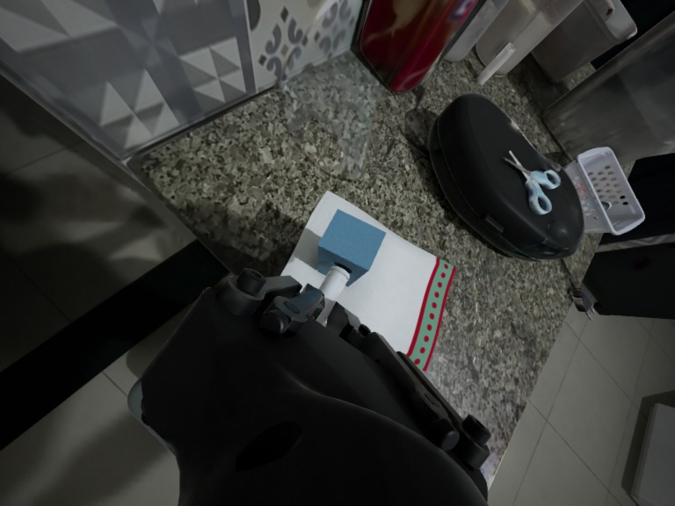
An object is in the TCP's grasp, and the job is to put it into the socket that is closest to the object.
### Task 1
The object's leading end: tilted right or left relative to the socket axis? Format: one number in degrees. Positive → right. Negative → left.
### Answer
+3

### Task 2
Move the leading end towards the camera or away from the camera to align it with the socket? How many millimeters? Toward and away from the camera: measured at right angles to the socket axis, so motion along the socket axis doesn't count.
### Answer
Hard to tell from this view: probably between 15.0 mm towards and 0.0 mm. A closer look or another angle would help.

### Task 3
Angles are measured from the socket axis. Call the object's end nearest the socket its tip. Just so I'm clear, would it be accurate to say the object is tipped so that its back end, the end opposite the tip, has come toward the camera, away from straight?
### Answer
Yes

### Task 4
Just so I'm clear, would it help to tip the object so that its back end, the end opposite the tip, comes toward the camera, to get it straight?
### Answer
No
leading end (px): (340, 272)
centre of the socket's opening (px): (341, 267)
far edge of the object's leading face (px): (338, 275)
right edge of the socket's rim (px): (352, 272)
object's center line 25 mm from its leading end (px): (326, 297)
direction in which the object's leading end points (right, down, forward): [0.46, -0.76, 0.45]
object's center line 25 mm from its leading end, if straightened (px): (327, 298)
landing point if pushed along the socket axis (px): (342, 269)
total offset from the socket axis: 4.2 mm
